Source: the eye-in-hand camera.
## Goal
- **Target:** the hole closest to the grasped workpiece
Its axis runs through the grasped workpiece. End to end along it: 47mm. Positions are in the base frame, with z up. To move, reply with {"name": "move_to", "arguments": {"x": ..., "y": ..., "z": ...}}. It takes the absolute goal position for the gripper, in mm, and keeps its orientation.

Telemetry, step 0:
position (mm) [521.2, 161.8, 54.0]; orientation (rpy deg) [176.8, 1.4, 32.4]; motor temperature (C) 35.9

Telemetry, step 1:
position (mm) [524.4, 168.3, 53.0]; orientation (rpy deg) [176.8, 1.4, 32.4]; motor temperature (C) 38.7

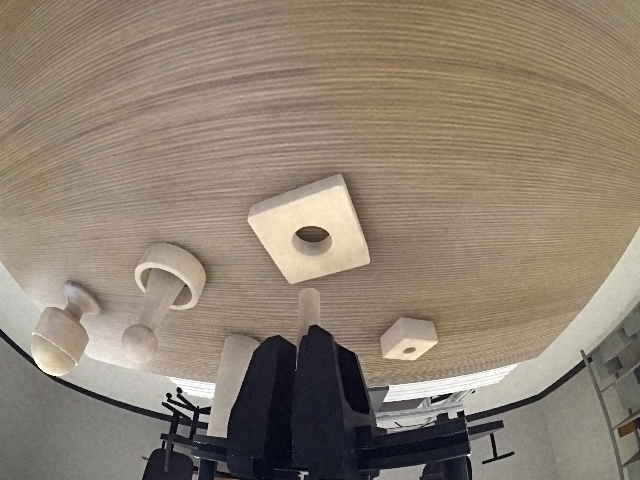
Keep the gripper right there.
{"name": "move_to", "arguments": {"x": 524.4, "y": 168.3, "z": 53.0}}
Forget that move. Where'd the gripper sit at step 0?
[521.2, 161.8, 54.0]
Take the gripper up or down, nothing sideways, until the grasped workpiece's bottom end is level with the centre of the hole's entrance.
{"name": "move_to", "arguments": {"x": 524.4, "y": 168.3, "z": 36.0}}
